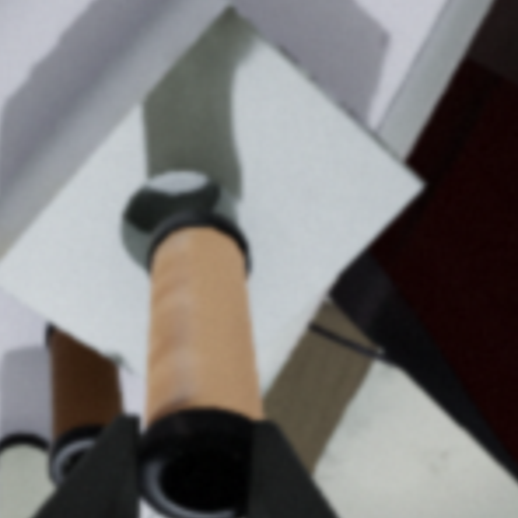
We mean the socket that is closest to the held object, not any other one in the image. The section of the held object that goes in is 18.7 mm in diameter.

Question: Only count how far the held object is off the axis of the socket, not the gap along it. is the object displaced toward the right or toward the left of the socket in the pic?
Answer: toward the right

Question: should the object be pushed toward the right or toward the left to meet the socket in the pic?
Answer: toward the left

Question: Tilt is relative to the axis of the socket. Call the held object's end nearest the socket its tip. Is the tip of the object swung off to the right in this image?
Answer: Yes.

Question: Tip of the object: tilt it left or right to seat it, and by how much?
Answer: Left by 10°
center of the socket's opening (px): (180, 226)
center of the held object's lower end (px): (198, 253)
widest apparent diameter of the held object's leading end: 103 px
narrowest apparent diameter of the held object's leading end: 88 px
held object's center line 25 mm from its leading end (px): (196, 334)
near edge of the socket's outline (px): (163, 174)
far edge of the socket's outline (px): (196, 275)
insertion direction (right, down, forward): [-0.20, -0.36, 0.91]
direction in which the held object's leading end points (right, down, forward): [-0.03, -0.39, 0.92]
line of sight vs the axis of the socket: 28 degrees
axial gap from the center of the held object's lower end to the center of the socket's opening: 11.5 mm
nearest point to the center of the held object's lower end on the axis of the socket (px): (189, 255)
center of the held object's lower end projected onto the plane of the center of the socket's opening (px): (188, 224)
